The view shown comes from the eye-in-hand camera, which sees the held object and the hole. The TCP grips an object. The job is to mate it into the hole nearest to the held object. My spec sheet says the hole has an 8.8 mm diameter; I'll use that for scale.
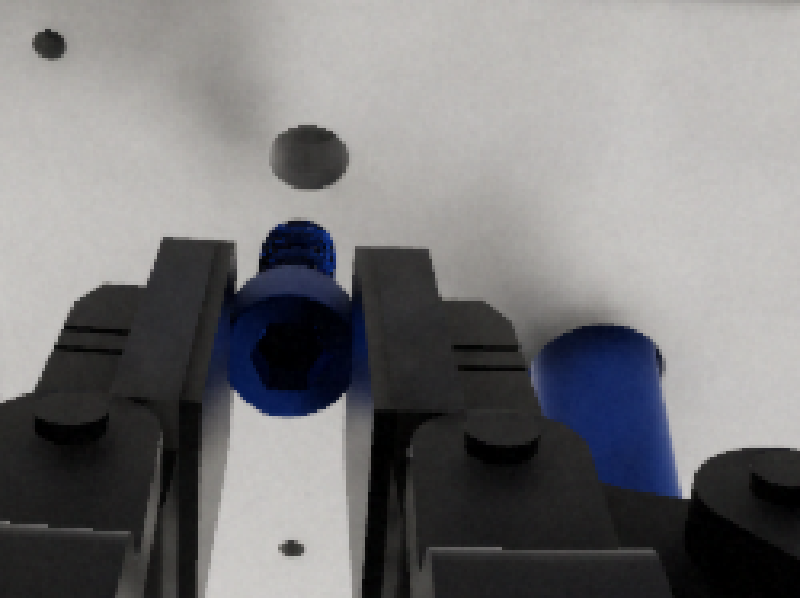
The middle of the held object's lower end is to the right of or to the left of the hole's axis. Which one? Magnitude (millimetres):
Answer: 0.3 mm left

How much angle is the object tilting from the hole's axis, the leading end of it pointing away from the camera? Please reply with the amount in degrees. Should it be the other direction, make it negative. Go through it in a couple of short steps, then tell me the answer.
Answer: If it were straight, the object would be seen about 40° from end-on
It's seen about 20° from end-on
Its rear end leans 40 - 20 = 20° nearer to the camera, so its leading end points further from the camera
Answer: 20

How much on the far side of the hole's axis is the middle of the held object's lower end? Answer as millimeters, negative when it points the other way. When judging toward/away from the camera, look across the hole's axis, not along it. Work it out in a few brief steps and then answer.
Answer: Leading end at (298, 253), hole at (308, 158)
Gap along the axis ≈ 11.7 mm
Pushed straight in, it lands at (303, 188)
Its miss has a component of 30.0 px further from the camera
Scale that way ≈ 7.02 px/mm
Offset = 30.0 / 7.02 = 4.3 mm
Answer: 4.3

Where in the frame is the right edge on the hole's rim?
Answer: (347, 161)

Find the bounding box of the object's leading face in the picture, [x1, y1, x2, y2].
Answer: [260, 218, 335, 288]

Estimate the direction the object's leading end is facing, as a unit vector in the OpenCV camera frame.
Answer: [0.04, -0.13, 0.99]

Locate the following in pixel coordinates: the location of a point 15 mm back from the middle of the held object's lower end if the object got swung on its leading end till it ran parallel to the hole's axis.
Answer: (290, 347)
